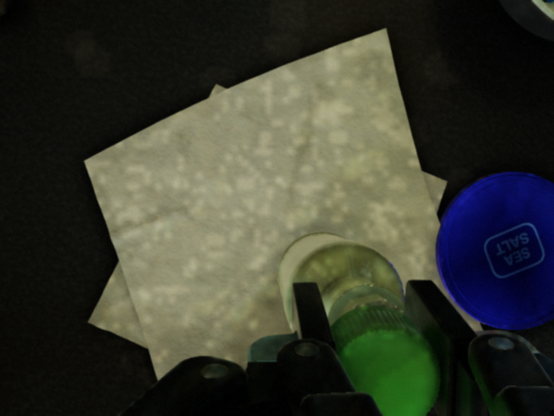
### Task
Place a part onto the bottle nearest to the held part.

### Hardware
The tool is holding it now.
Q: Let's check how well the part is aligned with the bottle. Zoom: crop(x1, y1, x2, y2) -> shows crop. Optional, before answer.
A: crop(250, 186, 480, 416)
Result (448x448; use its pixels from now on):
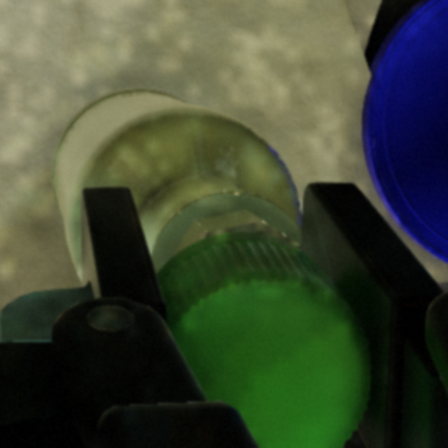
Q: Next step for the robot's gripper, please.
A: Swing the part's tail end 9° toward the top of the picture, pivoting on its leading end. Shift the part 6.2 mm right. Then push it straight on.
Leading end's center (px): (238, 330)
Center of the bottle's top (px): (248, 293)
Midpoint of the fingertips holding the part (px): (215, 246)
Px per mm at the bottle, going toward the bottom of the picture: 6.8
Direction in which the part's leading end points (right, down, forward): [-0.04, -0.15, 0.99]
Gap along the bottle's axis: 23.8 mm
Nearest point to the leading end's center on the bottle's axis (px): (286, 331)
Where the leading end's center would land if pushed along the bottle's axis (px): (205, 292)
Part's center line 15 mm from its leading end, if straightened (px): (264, 361)
